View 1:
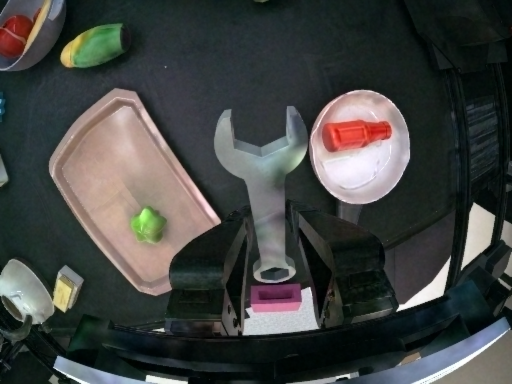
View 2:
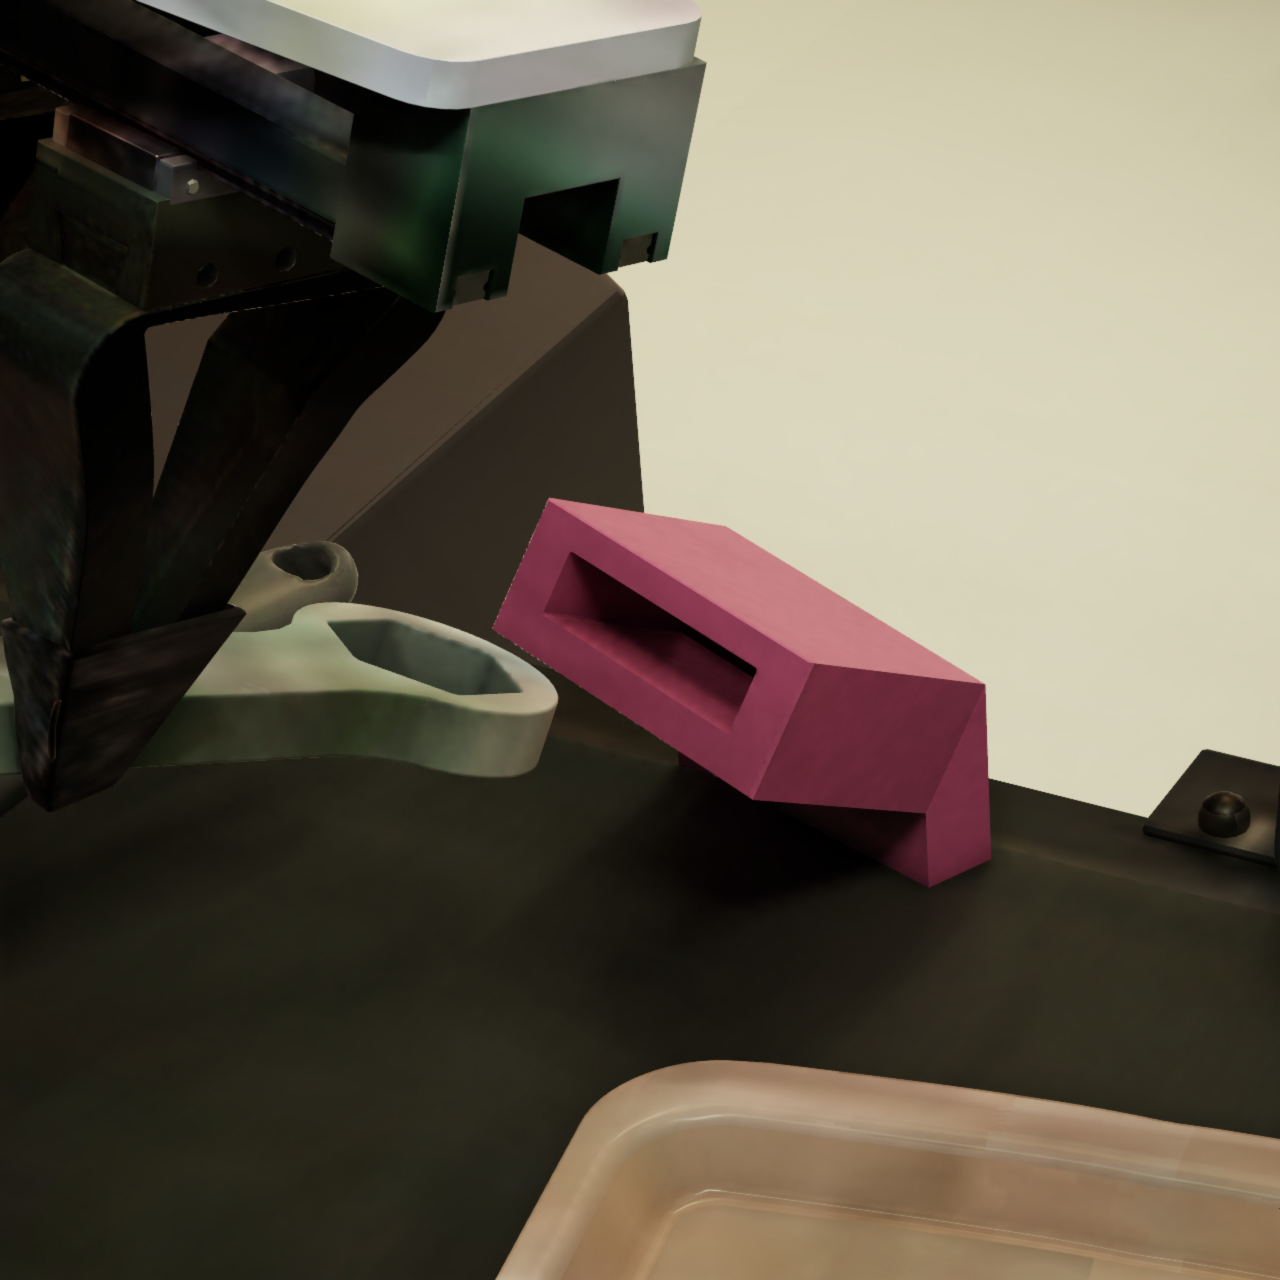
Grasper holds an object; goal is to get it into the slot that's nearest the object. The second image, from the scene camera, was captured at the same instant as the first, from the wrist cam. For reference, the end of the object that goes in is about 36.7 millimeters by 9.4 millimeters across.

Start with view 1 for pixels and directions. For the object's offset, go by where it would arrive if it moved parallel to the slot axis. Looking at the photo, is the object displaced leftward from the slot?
Yes
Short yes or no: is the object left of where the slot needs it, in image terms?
Yes
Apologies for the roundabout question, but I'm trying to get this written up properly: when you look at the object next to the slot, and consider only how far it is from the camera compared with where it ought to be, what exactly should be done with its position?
Move it closer to the camera
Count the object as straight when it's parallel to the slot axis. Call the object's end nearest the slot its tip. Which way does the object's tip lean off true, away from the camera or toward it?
Toward
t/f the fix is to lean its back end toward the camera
true
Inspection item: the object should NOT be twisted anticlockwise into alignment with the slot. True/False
True
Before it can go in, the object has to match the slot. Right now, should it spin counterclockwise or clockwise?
clockwise
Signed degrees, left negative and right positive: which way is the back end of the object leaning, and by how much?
-2°
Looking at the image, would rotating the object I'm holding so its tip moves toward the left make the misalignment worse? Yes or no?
No
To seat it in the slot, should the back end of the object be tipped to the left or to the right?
right
